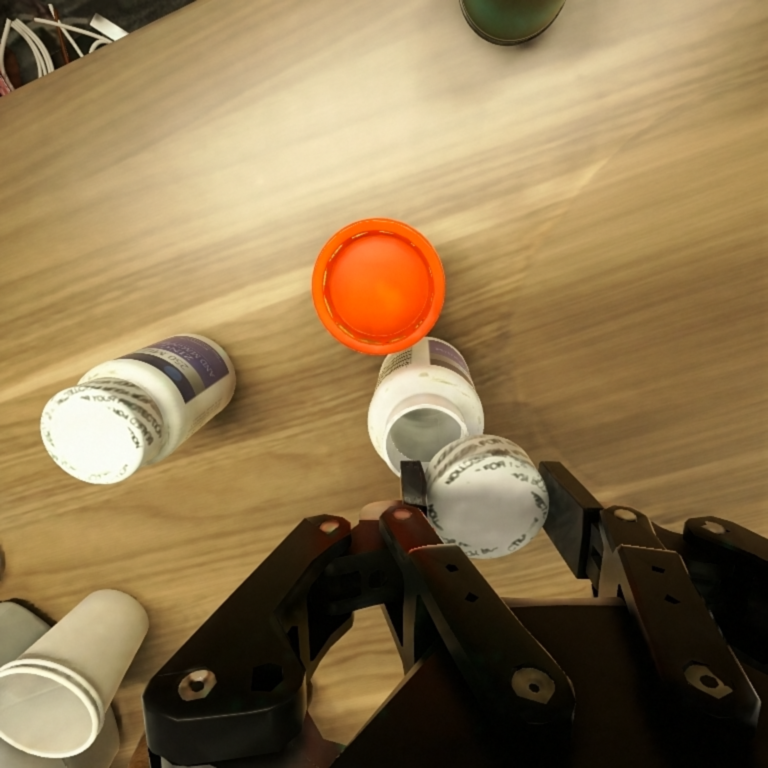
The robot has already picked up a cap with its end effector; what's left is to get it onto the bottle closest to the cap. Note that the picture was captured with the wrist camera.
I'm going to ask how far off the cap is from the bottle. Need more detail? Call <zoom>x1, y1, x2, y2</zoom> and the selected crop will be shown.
<zoom>310, 290, 610, 590</zoom>
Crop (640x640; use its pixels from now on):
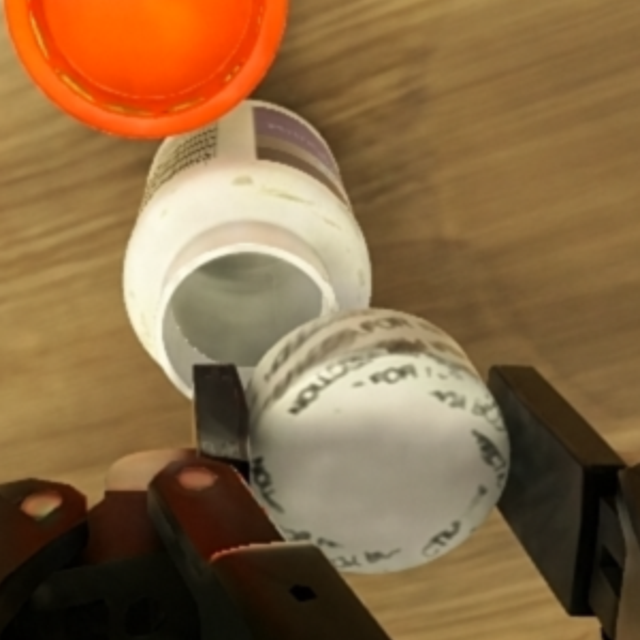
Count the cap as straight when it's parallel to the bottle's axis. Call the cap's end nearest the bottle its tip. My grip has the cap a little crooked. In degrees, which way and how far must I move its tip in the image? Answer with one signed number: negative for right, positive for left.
-3°
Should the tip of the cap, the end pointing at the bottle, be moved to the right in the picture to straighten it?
Yes
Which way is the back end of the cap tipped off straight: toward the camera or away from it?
The back end is tipped away from the camera.
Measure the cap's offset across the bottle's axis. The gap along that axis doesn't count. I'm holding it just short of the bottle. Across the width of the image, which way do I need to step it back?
To the left.
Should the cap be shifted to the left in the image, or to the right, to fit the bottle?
It should be shifted to the left.
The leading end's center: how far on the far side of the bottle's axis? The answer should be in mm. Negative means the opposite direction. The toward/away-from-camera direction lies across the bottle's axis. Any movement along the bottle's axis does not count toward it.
+14.8
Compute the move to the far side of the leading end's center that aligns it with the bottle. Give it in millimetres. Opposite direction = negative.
-14.8
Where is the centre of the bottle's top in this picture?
(247,333)
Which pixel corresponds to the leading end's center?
(359,409)
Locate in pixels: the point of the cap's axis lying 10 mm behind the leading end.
(371,444)
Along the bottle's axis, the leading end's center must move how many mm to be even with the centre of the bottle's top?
2.8 mm
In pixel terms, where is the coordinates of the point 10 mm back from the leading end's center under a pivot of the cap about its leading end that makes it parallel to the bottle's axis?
(367,441)
